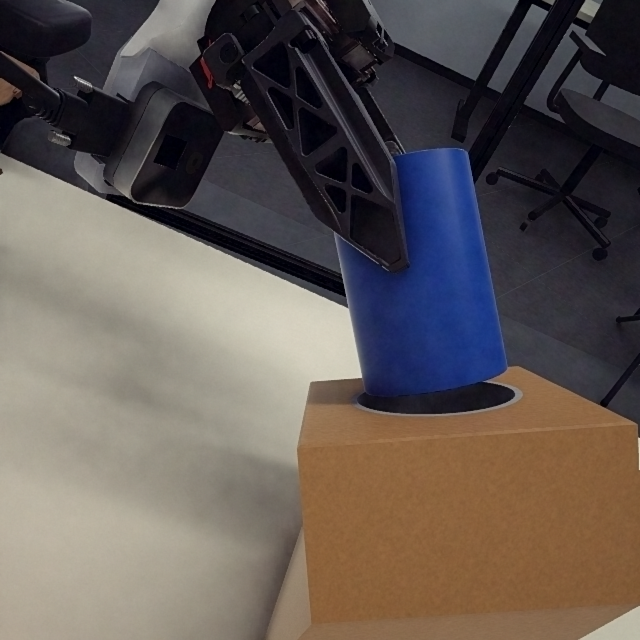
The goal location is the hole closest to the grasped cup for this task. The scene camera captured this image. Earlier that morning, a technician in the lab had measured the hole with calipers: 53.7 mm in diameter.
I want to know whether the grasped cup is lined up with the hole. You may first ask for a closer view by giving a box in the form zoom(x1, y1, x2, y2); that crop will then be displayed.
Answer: zoom(250, 140, 610, 500)
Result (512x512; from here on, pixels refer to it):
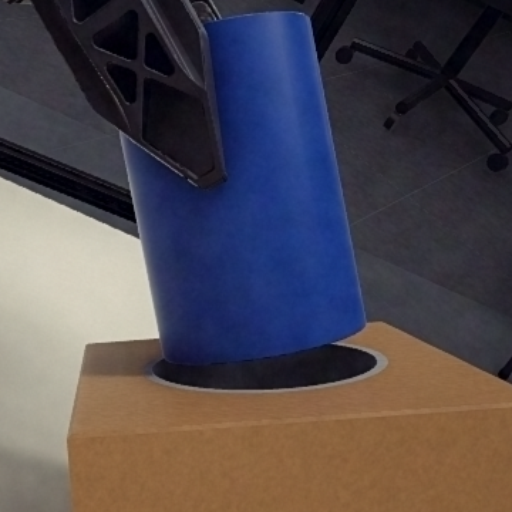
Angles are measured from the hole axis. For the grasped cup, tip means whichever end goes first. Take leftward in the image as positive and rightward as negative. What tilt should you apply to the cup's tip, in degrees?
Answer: 6.9°
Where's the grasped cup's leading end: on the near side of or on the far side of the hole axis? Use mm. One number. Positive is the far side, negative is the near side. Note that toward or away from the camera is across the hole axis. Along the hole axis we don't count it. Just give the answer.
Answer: +3
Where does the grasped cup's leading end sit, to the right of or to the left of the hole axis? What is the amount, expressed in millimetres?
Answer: 1 mm right
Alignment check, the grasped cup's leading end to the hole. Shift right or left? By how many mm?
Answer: 1 mm left
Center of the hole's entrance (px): (261, 362)
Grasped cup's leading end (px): (262, 339)
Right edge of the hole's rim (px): (376, 358)
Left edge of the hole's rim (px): (152, 366)
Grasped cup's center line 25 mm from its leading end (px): (243, 240)
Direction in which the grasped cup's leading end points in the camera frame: [0.19, 0.98, 0.03]
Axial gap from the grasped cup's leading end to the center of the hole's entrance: 5 mm
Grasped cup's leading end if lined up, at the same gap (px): (260, 342)
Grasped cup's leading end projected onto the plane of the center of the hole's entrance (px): (263, 359)
